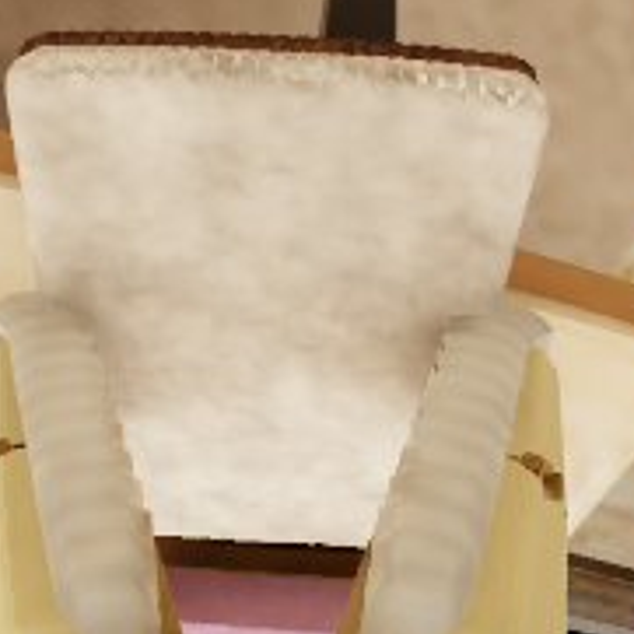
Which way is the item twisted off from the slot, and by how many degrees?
Counterclockwise, 6°
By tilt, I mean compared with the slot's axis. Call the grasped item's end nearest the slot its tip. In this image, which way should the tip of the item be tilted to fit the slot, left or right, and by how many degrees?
Right, 7 degrees
